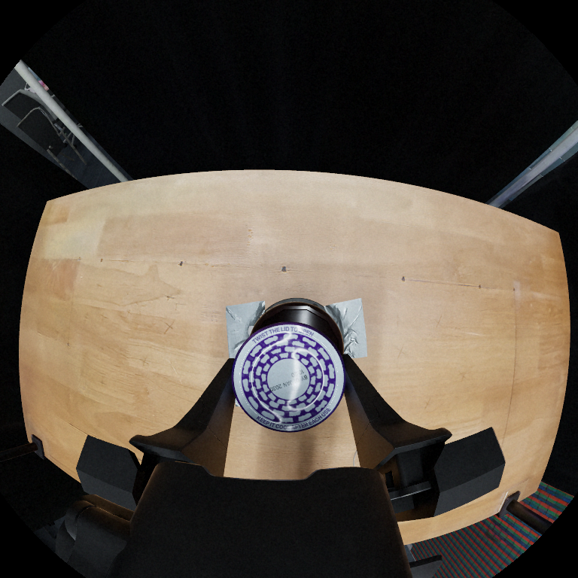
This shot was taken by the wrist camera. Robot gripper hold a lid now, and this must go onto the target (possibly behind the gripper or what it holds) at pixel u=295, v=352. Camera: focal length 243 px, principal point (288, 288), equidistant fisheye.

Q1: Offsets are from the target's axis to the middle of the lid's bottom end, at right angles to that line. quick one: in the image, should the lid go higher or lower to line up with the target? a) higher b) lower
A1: a

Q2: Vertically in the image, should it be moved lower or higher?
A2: Higher
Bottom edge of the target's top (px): (295, 398)
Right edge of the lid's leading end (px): (344, 375)
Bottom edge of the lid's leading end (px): (288, 428)
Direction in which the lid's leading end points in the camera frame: [0.03, 0.19, 0.98]
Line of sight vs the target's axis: 5 degrees
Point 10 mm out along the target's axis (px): (295, 354)

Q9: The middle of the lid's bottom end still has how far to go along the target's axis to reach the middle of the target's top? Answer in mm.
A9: Unclear from nearly end-on: about 2 to 18 mm. A side view would settle it.
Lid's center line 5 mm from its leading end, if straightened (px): (288, 378)
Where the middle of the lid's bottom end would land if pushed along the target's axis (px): (289, 374)
